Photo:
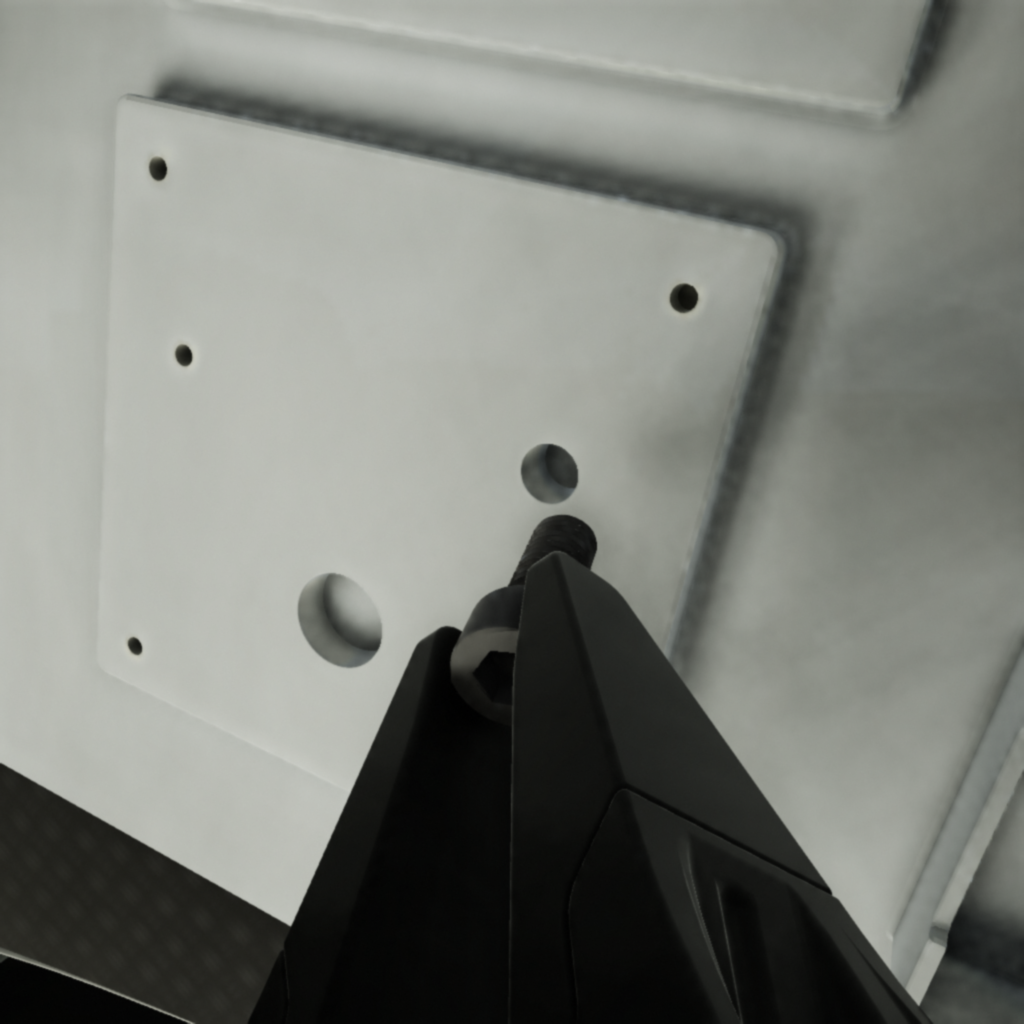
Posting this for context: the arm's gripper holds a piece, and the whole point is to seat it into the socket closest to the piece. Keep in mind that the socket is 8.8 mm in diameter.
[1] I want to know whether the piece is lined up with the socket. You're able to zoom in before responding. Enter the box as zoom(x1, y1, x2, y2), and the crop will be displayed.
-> zoom(420, 360, 750, 690)
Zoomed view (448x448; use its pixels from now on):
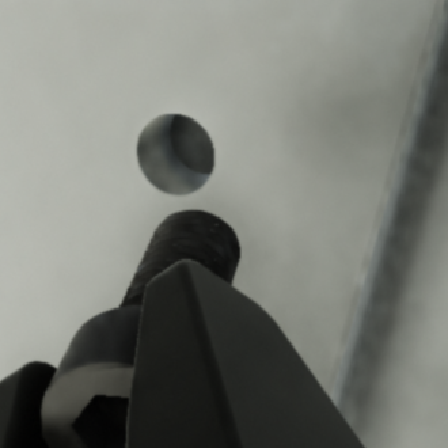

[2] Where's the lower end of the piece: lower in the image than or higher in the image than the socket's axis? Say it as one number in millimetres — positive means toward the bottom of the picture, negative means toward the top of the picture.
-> +3.7

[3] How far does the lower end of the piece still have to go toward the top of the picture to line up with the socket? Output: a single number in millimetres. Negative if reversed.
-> +3.7

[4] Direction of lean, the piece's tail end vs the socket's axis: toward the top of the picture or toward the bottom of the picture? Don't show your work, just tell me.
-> Down

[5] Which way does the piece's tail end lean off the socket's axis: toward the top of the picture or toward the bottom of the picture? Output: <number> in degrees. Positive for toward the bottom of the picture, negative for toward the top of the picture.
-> +13

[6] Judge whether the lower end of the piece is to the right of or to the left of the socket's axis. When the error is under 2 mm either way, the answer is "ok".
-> Right

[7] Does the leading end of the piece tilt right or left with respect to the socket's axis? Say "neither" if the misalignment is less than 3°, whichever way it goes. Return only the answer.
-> Left

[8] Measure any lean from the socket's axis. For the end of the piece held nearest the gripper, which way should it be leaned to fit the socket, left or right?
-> left
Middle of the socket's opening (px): x=175, y=154
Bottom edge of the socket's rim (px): x=174, y=194
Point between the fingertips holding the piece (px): x=140, y=346
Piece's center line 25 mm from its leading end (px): x=131, y=409
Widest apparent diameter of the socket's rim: 82 px
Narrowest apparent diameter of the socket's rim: 73 px
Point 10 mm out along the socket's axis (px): x=138, y=176
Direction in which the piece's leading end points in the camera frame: [0.25, -0.47, 0.84]
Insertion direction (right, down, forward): [0.41, -0.25, 0.87]
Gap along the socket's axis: 18.4 mm
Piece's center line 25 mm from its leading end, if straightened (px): x=78, y=339
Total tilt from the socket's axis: 16°
